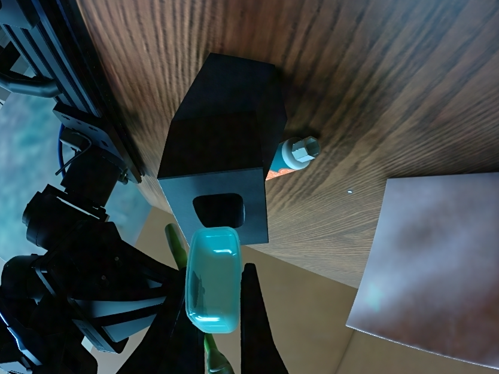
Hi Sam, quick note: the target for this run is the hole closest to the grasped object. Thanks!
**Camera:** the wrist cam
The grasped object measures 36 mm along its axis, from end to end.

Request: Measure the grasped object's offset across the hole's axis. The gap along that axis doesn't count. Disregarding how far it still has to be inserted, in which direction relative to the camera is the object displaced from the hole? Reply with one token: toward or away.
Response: away
